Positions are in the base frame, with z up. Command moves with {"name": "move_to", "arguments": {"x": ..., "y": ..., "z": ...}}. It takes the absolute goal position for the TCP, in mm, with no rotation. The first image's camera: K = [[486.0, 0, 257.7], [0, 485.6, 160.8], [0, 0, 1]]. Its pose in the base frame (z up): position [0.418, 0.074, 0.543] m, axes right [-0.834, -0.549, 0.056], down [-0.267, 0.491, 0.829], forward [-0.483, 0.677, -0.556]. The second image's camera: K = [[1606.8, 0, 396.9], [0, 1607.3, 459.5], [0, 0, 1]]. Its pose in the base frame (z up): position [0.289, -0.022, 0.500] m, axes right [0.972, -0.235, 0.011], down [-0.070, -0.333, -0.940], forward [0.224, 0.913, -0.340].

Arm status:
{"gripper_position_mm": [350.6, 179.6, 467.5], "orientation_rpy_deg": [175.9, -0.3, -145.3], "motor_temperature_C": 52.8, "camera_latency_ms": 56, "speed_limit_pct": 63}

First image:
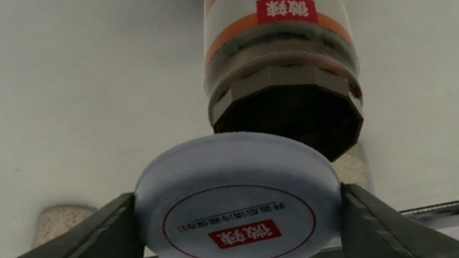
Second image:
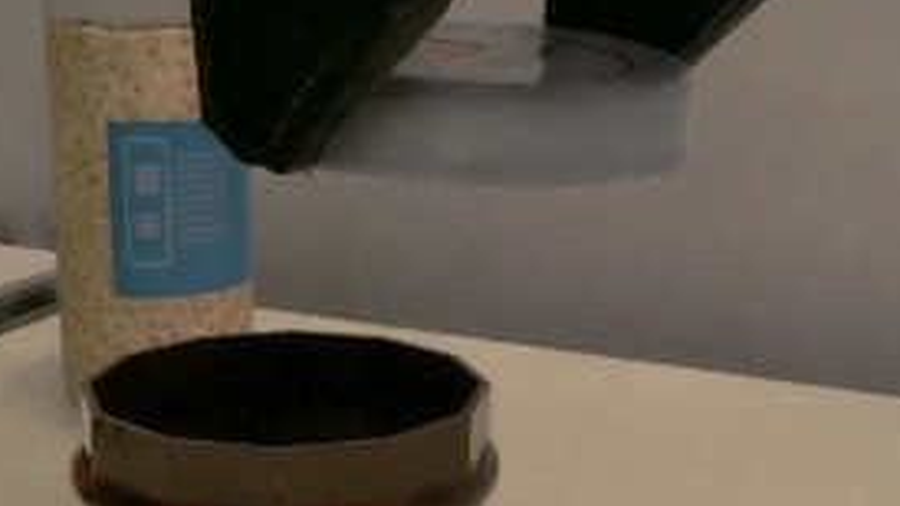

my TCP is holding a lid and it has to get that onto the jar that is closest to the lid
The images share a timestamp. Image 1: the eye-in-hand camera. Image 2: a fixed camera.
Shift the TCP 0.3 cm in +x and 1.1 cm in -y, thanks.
{"name": "move_to", "arguments": {"x": 353.6, "y": 168.6, "z": 467.5}}
